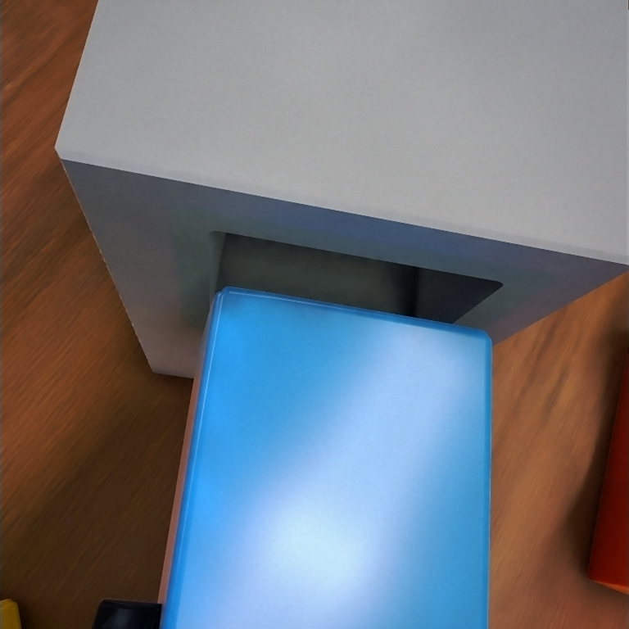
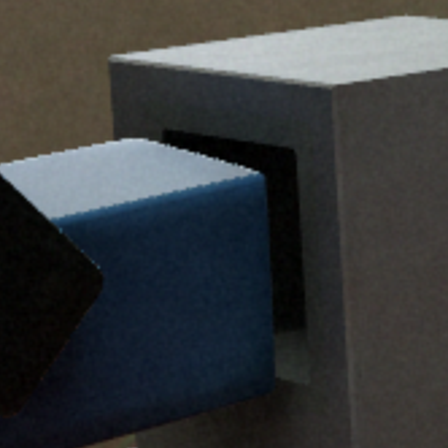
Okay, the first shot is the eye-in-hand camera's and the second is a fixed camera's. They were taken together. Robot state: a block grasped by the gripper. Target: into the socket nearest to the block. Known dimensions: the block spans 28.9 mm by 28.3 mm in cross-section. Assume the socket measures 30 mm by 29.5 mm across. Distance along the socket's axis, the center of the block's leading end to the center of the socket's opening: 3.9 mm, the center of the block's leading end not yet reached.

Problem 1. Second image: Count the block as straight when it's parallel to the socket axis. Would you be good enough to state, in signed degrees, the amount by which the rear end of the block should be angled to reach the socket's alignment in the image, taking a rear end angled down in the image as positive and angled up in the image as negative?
-3°

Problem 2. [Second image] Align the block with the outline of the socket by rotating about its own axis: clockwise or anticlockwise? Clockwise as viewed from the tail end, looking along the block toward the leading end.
anticlockwise

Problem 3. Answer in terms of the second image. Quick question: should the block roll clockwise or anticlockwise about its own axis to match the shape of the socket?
anticlockwise

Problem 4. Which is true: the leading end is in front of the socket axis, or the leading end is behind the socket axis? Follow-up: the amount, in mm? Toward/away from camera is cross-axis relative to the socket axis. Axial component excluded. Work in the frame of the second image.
behind, 0.4 mm

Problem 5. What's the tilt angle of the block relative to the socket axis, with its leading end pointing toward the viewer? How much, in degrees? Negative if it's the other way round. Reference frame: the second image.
-1
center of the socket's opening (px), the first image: (332, 305)
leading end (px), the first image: (325, 337)
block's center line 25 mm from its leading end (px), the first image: (302, 563)
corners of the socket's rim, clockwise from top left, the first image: (209, 229), (507, 282), (411, 354), (209, 321)
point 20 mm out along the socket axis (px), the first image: (313, 477)
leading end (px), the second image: (208, 262)
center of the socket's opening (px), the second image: (234, 254)
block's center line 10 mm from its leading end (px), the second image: (143, 278)
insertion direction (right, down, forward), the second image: [0.74, -0.16, 0.65]
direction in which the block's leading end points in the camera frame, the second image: [0.72, -0.20, 0.66]
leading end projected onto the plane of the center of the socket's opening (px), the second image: (233, 258)
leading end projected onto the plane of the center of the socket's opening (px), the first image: (329, 306)
